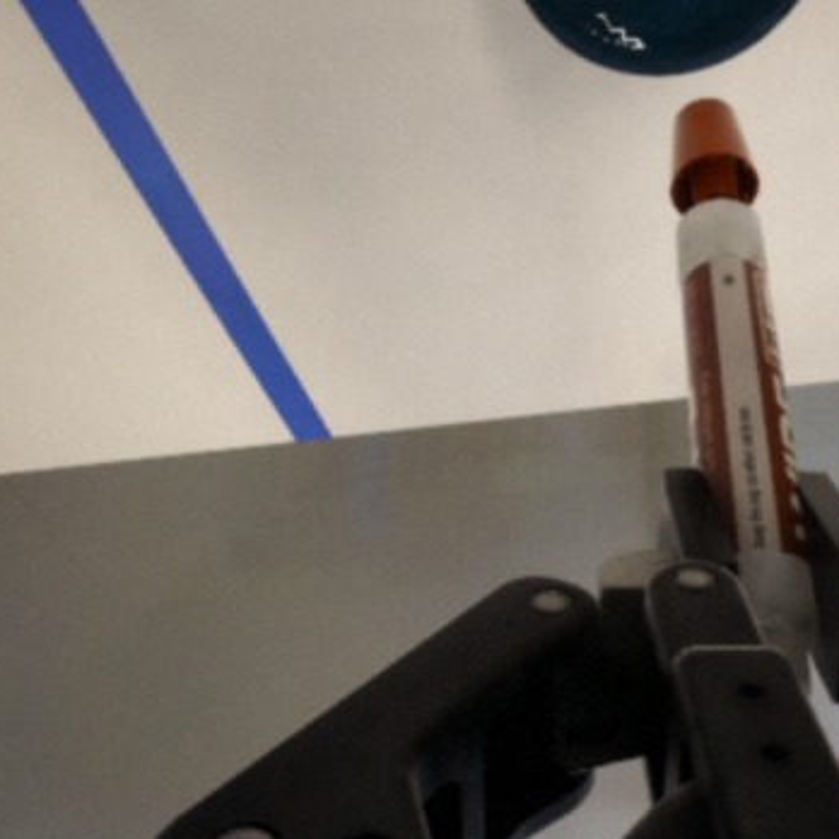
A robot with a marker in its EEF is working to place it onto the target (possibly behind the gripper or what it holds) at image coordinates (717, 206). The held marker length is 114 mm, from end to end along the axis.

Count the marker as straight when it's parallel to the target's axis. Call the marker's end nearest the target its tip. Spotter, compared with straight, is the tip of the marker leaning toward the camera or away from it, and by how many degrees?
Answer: Toward the camera, 2°

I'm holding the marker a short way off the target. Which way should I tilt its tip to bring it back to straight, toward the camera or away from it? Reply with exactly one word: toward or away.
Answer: away

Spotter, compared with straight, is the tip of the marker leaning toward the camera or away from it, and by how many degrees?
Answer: Toward the camera, 2°

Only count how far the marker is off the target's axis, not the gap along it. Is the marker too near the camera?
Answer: No
